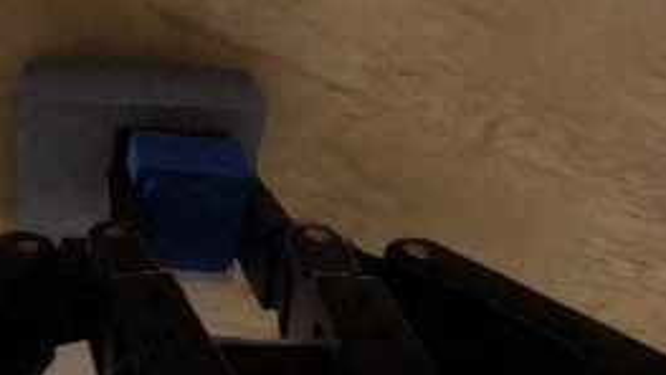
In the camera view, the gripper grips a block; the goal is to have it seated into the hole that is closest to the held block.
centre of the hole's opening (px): (166, 176)
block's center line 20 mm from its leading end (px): (187, 223)
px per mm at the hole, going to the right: 3.2
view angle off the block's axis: 35°
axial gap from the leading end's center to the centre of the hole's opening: 5.9 mm
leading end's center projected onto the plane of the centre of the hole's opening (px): (173, 169)

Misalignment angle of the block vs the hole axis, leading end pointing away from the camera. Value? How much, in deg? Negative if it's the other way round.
1

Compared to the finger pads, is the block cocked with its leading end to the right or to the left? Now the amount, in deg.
0°

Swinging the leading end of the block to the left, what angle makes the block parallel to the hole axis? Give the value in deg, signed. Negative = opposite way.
-1

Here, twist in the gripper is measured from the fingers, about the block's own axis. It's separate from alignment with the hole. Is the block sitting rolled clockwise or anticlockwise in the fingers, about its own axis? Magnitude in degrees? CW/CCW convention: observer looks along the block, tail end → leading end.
clockwise, 6°

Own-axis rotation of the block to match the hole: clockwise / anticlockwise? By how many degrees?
anticlockwise, 4°

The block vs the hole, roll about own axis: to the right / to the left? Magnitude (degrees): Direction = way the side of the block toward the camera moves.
right, 4°

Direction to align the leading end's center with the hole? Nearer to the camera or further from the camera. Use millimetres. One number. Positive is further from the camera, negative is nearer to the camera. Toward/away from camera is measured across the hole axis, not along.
2.2
